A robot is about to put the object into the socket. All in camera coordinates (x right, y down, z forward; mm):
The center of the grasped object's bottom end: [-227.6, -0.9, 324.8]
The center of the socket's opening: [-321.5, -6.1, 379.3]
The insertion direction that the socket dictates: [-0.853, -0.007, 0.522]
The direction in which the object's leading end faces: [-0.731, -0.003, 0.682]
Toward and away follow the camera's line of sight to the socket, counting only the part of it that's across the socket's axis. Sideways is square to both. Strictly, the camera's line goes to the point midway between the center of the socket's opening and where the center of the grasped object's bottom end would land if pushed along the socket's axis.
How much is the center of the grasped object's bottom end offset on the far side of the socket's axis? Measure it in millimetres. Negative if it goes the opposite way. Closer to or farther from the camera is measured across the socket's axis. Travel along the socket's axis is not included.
3
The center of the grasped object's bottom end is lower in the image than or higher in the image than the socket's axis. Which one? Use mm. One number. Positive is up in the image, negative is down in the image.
-5
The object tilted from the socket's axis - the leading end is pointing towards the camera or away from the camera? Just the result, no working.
away
